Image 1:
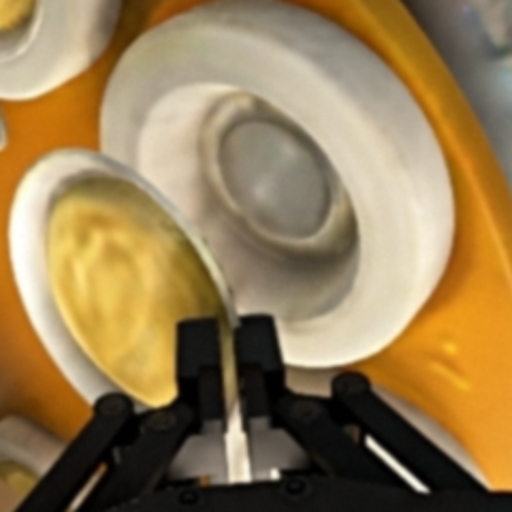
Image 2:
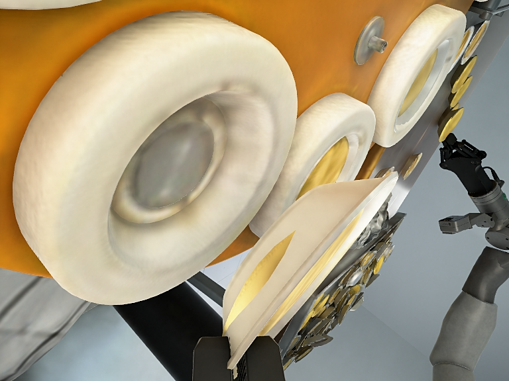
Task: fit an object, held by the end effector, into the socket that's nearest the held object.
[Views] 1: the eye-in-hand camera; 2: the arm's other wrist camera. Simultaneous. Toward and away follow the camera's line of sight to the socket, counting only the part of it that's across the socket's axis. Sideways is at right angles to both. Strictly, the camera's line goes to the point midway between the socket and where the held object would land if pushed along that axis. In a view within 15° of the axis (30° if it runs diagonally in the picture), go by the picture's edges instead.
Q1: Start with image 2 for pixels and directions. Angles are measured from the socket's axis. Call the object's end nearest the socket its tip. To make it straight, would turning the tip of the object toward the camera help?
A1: No

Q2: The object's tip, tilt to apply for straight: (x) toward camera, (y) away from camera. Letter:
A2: y

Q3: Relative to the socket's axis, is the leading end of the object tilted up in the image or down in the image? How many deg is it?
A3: up, 2°

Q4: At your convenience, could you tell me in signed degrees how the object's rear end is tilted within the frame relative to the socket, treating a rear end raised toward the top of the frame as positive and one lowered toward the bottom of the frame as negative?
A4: -2°
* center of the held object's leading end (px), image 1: [157, 281]
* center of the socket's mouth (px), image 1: [242, 210]
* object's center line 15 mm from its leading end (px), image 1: [111, 308]
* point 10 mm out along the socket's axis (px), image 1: [219, 228]
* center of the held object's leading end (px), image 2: [277, 246]
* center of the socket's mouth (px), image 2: [202, 186]
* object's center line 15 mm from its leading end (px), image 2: [316, 279]
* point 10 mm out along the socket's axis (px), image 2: [222, 202]
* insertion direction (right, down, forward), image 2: [-0.73, -0.54, 0.42]
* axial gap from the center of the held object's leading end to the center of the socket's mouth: 34.5 mm
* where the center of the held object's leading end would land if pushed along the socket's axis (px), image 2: [201, 185]
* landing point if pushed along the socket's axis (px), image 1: [244, 213]
